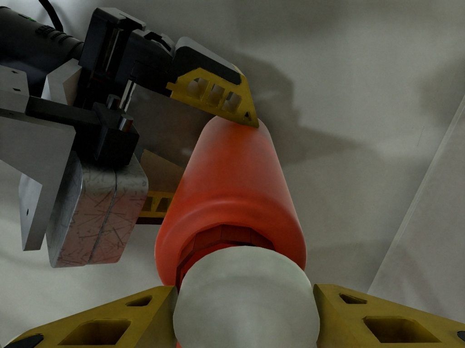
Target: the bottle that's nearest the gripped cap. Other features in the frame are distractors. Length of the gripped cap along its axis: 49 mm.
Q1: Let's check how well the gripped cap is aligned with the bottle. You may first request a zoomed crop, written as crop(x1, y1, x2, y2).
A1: crop(80, 68, 360, 348)
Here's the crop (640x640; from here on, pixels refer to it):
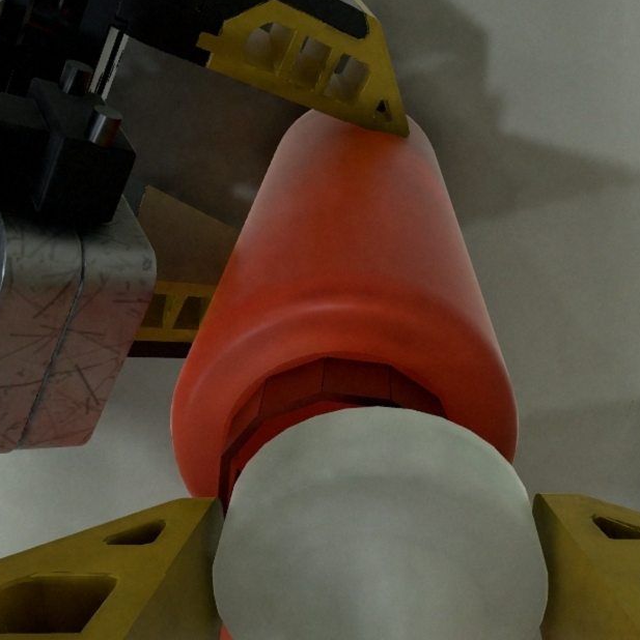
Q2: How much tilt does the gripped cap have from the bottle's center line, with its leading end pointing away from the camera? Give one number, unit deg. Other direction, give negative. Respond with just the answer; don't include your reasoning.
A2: -1
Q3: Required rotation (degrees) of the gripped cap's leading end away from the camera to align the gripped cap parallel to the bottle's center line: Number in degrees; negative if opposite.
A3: +1
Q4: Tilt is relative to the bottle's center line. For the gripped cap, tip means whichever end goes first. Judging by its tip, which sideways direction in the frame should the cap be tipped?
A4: Left
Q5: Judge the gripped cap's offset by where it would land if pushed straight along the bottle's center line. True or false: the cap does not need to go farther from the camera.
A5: True
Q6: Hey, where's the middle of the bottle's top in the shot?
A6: (340, 498)
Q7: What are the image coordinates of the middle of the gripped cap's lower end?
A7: (379, 525)
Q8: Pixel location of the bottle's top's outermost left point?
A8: (215, 497)
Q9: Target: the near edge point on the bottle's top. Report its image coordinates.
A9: (339, 393)
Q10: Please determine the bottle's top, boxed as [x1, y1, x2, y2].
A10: [216, 394, 464, 590]
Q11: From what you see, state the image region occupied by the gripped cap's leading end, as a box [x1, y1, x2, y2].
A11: [229, 400, 531, 632]
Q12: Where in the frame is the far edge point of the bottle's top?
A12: (341, 591)
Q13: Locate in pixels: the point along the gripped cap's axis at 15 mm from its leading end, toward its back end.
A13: (378, 623)
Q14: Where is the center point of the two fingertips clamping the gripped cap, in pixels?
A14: (377, 530)
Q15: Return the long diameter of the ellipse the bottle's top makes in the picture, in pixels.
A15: 249 px
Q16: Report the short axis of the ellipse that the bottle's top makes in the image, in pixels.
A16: 195 px
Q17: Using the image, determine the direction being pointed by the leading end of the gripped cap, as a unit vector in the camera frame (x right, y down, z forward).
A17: [0.05, -0.39, 0.92]
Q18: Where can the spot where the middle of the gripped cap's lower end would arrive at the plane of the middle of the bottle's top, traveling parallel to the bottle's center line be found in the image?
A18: (378, 507)
